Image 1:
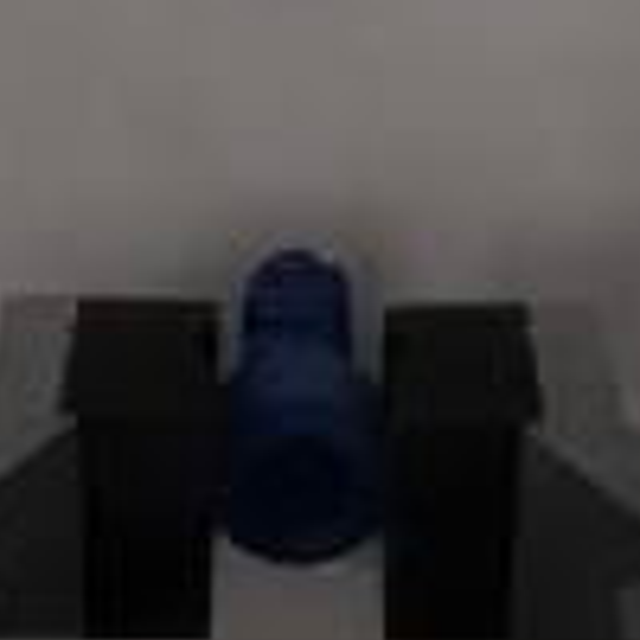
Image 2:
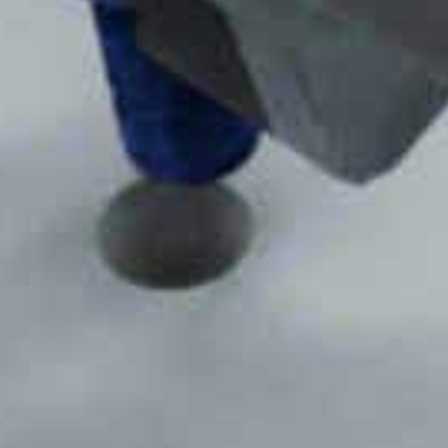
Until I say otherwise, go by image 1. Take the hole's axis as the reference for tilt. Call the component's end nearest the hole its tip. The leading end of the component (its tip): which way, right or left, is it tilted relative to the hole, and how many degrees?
Left, 4.0°
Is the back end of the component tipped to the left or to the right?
right
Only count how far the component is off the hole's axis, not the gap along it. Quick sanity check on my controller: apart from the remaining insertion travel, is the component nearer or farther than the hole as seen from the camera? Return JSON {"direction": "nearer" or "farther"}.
{"direction": "nearer"}
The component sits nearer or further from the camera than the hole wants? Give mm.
Nearer, 2 mm.
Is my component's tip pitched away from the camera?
No.
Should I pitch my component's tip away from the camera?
Yes.
